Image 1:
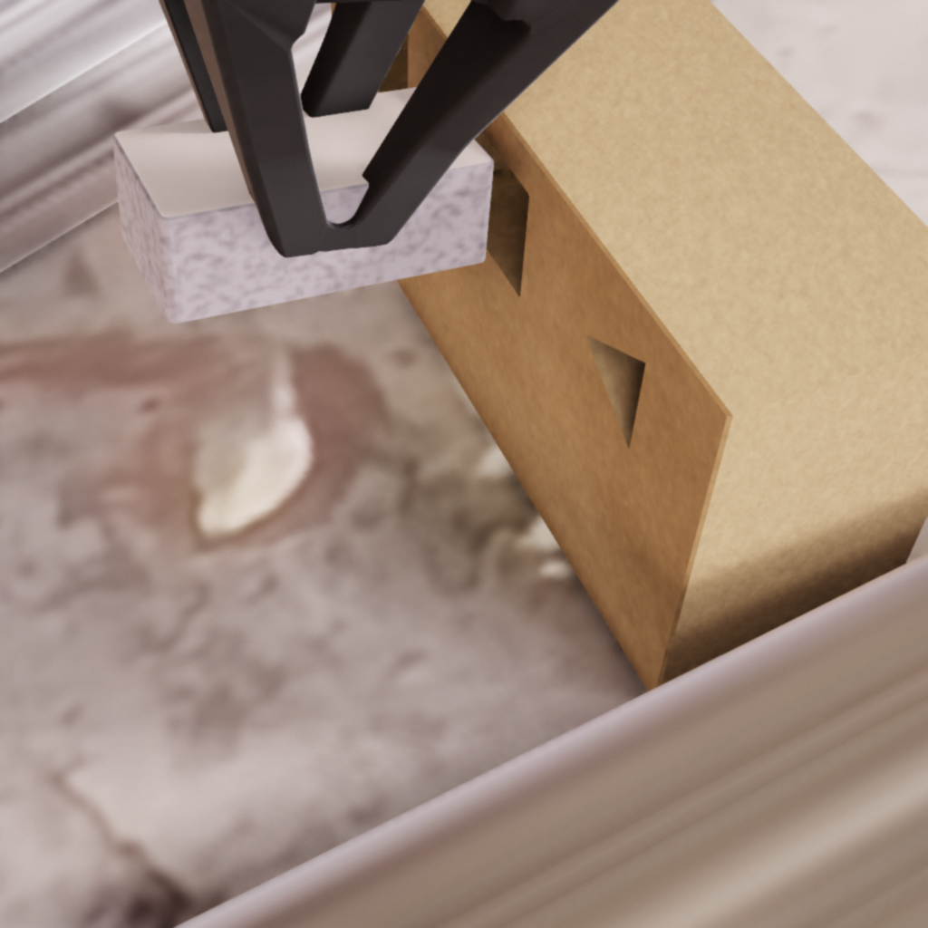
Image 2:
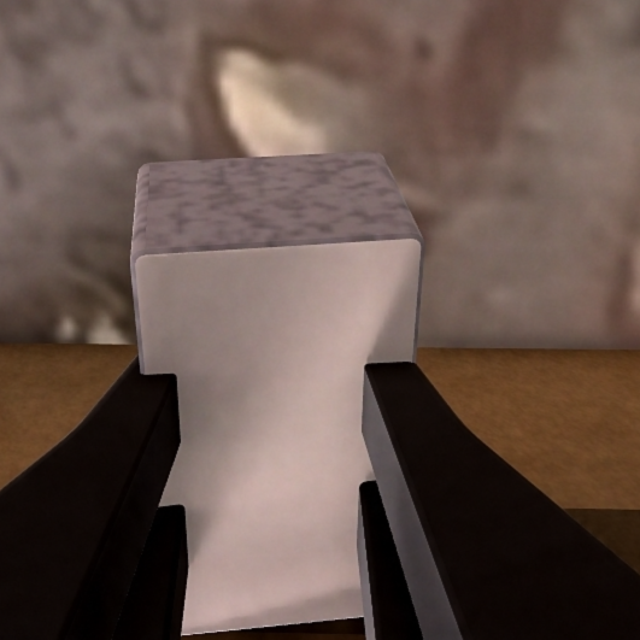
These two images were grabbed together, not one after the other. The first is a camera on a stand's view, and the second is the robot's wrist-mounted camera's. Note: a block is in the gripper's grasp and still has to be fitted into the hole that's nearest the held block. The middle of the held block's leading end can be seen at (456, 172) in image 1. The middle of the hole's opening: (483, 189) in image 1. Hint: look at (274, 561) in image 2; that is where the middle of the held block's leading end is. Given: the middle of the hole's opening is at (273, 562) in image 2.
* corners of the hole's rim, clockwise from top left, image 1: (447, 82), (529, 195), (520, 297), (443, 185)
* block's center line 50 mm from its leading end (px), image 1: (185, 219)
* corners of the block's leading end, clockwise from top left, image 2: (166, 513), (366, 496), (396, 615), (165, 639)
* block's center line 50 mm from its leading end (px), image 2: (271, 256)
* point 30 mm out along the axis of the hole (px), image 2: (270, 389)
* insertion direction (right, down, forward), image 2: [0.01, 0.94, 0.35]
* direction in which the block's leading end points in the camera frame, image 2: [0.00, 0.90, 0.44]
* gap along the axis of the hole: 5.5 mm
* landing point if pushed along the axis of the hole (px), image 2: (275, 591)
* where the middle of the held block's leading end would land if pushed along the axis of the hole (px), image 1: (483, 165)
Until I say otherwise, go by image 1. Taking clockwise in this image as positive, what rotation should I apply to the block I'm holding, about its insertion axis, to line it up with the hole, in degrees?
+8°
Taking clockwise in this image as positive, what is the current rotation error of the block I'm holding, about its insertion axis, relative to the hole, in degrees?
-8°
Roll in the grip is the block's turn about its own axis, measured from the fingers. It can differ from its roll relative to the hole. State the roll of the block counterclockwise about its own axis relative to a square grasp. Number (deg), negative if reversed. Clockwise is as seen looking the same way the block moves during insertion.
+6
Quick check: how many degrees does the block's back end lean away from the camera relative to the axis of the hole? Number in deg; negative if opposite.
-3
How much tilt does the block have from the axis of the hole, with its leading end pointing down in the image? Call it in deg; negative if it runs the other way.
+5
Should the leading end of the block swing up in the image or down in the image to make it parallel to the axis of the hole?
up
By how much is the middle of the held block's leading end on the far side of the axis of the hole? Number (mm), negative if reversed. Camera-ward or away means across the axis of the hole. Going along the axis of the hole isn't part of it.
-3.2
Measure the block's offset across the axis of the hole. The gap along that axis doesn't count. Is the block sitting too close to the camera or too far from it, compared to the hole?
Too close
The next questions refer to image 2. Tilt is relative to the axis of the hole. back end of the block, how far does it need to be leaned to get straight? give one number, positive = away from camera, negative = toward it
+6°
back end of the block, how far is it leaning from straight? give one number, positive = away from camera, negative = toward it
-6°
